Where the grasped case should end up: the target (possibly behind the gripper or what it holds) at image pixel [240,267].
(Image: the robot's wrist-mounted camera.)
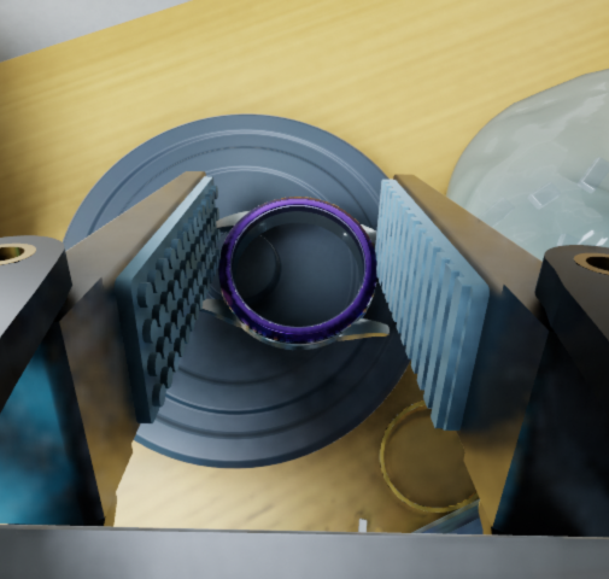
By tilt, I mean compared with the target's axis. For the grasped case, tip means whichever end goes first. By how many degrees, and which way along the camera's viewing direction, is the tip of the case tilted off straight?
3.9° toward the camera
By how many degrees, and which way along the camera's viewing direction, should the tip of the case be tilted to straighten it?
3.9° away from the camera
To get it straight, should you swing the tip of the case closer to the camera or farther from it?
farther
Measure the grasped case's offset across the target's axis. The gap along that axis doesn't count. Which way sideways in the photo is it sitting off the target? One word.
right
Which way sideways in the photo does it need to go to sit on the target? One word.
left
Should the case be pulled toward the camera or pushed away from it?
pushed
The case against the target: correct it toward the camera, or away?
away
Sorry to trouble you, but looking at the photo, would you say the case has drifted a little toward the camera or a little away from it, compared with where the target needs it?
toward
